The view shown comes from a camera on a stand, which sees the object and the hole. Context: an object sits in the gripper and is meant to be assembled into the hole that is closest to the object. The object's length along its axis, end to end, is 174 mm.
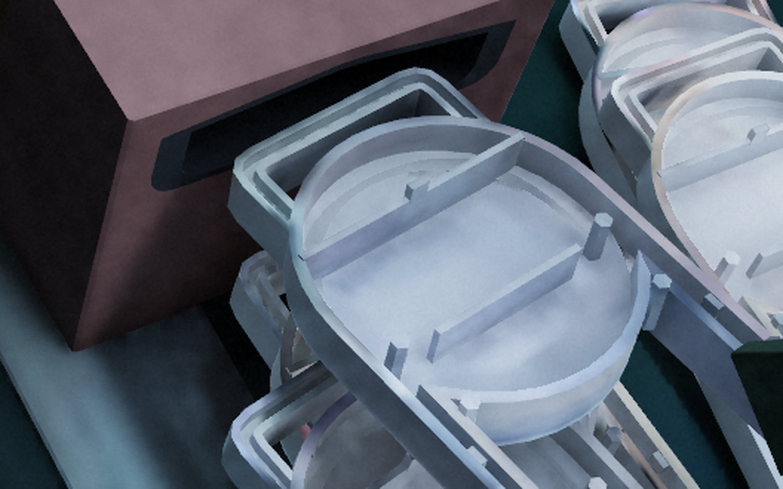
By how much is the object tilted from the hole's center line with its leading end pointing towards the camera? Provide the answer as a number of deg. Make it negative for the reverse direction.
-2

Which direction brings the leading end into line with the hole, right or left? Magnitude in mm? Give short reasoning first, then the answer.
Leading end at (320, 128), hole at (338, 99)
Gap along the axis ≈ 5.0 mm
Pushed straight in, it lands at (307, 108)
Its miss has a component of 31.6 px left
Scale that way ≈ 5.44 px/mm
Offset = 31.6 / 5.44 = 5.8 mm
So: Right, 5.8 mm

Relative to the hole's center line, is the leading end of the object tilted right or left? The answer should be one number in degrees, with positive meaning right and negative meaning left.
-11

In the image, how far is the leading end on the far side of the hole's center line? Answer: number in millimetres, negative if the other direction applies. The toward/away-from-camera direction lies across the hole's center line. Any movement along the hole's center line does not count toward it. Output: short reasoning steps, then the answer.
Leading end at (320, 128), hole at (338, 99)
Gap along the axis ≈ 5.0 mm
Pushed straight in, it lands at (307, 108)
Its miss has a component of 9.8 px closer to the camera
Scale that way ≈ 2.44 px/mm
Offset = 9.8 / 2.44 = 4.0 mm
So: -4.0

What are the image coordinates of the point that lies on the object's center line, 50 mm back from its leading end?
(504, 307)

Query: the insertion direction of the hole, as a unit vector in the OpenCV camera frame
[-0.52, -0.76, 0.40]

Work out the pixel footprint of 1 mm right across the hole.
5.4

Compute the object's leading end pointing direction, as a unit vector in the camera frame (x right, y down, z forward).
[-0.66, -0.63, 0.42]

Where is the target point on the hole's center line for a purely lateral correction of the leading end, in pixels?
(352, 119)
